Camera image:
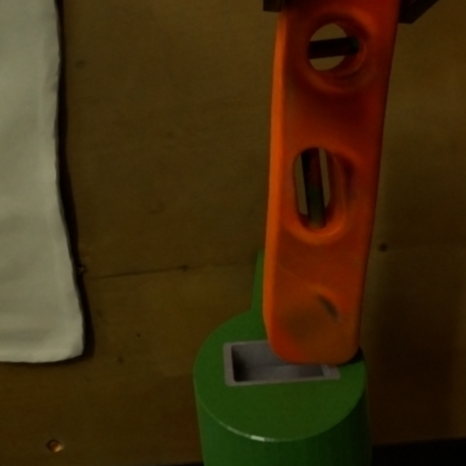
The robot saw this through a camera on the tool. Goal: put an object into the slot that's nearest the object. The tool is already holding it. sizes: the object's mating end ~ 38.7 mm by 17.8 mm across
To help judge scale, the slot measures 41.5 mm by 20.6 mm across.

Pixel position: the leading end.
(307, 349)
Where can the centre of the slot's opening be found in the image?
(278, 359)
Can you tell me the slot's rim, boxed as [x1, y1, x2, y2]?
[231, 339, 330, 381]
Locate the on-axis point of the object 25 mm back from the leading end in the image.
(311, 297)
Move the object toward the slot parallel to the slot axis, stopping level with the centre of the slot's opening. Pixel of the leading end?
(307, 354)
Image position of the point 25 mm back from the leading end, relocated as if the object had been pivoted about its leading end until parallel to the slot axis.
(302, 295)
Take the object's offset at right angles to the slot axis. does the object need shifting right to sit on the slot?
no
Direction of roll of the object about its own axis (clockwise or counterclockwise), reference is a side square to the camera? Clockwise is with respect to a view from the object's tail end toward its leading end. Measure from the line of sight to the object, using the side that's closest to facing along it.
counterclockwise
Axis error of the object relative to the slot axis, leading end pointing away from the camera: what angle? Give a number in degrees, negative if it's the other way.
2
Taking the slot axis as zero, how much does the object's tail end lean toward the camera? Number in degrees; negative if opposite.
2
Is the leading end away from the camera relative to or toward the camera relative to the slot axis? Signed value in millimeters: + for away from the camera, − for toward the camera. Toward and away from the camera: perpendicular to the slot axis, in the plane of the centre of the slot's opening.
2
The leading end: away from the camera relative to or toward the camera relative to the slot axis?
away
